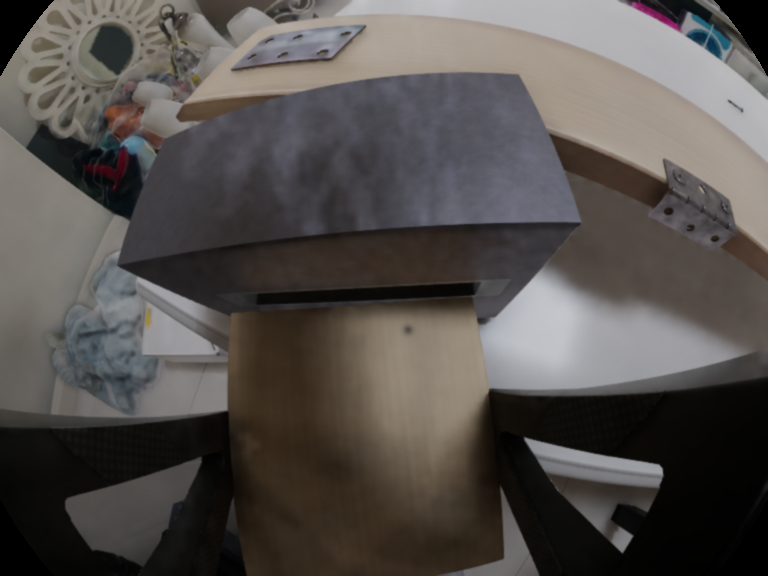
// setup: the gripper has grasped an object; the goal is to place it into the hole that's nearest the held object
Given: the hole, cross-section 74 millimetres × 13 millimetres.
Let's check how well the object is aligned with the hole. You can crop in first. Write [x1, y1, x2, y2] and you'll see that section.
[170, 126, 620, 576]
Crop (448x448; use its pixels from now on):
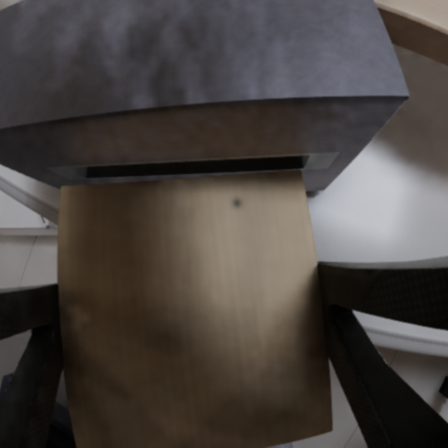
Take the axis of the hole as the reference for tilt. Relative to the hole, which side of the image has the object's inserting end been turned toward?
Left
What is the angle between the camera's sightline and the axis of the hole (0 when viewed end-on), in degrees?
74°
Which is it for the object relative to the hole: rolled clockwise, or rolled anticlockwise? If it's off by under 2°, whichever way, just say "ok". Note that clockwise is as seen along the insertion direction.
Clockwise
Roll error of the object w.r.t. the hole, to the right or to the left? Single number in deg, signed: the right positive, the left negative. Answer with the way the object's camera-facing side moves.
11
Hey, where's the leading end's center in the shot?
(180, 184)
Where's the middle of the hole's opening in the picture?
(181, 168)
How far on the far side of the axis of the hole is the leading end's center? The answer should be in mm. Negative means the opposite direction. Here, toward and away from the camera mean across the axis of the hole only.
0.9
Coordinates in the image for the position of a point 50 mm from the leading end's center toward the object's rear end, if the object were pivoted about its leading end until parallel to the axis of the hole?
(179, 352)
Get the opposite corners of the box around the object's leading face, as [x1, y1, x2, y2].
[59, 168, 301, 196]
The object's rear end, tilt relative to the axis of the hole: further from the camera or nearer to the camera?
Nearer
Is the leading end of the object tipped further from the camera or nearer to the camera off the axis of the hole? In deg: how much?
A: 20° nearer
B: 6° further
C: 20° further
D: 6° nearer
B
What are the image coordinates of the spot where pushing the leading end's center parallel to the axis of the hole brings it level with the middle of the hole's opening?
(180, 169)
